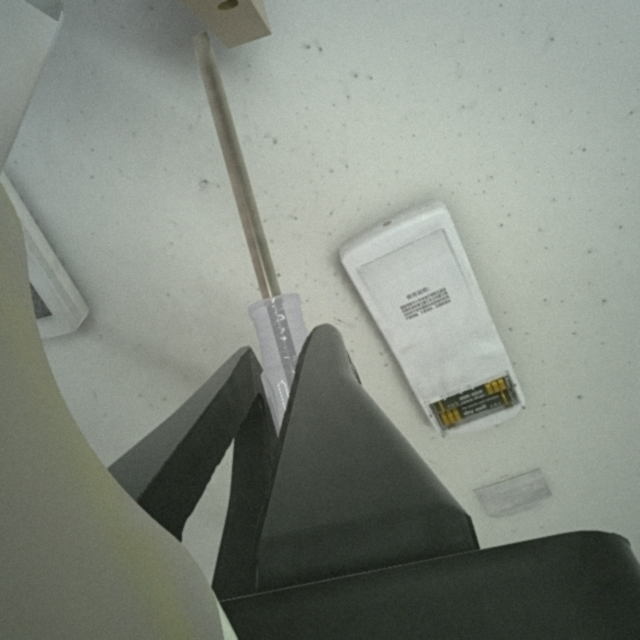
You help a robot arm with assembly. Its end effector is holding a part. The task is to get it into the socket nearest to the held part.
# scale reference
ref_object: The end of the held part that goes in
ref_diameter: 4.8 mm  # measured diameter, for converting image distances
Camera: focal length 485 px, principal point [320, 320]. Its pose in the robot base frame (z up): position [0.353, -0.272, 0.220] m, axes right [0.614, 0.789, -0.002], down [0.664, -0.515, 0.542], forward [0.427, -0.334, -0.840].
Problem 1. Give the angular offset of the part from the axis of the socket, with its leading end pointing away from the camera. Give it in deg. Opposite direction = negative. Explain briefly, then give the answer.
If it were straight, the part would be seen about 71° from end-on
It's seen about 53° from end-on
Its tail end leans 71 - 53 = 18° closer to the camera, so its leading end points farther from the camera
Final answer: 18
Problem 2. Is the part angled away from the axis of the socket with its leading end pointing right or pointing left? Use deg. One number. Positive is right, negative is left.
0
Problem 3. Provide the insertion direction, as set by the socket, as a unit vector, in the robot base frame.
[-0.88, 0.36, -0.31]
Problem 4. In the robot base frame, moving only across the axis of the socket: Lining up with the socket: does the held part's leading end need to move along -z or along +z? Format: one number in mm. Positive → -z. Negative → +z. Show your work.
Move right ≈ 9.1 mm, along [0.43, 0.89, -0.18]
Move farther from the camera ≈ 3.0 mm, along [0.21, -0.29, -0.93]
z: 9.1 × -0.18 + 3.0 × -0.93 = -4.4 mm
Final answer: 4.4
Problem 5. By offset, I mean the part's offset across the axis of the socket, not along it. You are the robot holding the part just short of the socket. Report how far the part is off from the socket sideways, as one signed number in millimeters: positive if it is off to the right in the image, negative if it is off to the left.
-9.1 mm
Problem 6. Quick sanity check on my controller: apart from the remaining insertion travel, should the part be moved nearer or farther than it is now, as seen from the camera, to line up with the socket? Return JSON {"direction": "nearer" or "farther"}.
{"direction": "farther"}
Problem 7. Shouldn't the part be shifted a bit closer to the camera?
No
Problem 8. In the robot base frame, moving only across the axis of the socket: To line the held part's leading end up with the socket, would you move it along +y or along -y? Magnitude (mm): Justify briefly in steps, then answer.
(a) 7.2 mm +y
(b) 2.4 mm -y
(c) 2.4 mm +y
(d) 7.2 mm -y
Move right ≈ 9.1 mm, along [0.43, 0.89, -0.18]
Move farther from the camera ≈ 3.0 mm, along [0.21, -0.29, -0.93]
y: 9.1 × 0.89 + 3.0 × -0.29 = 7.2 mm
Final answer: a
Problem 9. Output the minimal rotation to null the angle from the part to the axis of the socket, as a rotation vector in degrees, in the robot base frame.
[8, 16, -3]
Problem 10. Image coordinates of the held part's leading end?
[199, 35]
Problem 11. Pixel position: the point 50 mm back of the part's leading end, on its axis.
[250, 219]
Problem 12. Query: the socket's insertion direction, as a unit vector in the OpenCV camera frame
[-0.26, -0.94, -0.23]
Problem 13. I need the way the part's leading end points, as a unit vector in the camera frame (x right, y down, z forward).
[-0.27, -0.96, 0.08]
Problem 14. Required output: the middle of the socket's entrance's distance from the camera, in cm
15.2 cm
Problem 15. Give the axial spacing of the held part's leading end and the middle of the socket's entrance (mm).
6.1 mm
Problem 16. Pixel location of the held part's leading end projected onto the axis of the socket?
[235, 30]
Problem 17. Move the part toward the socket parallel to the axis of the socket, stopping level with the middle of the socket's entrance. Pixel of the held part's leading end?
[192, 9]
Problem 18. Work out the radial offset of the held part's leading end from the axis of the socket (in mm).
9.6 mm
